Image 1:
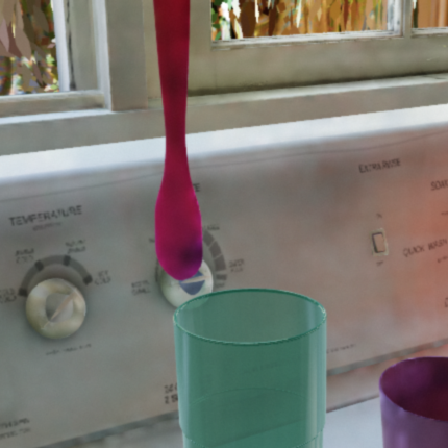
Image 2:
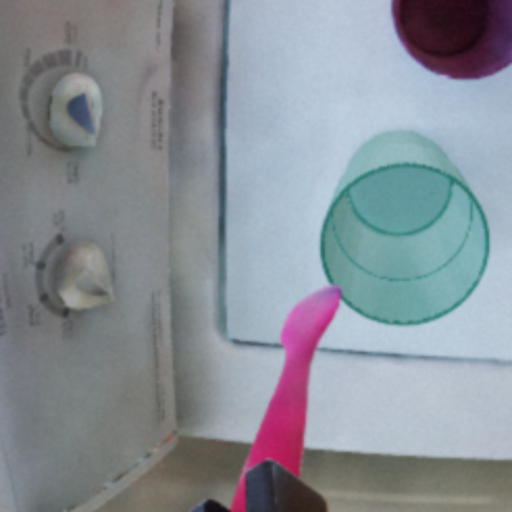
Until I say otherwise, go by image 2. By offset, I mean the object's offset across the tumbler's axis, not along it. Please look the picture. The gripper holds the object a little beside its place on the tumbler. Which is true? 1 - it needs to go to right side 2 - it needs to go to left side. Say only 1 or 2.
1
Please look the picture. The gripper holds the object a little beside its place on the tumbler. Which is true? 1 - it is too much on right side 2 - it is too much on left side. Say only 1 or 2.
2
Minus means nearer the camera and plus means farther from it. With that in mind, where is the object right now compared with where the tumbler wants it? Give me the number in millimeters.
+23.0 mm
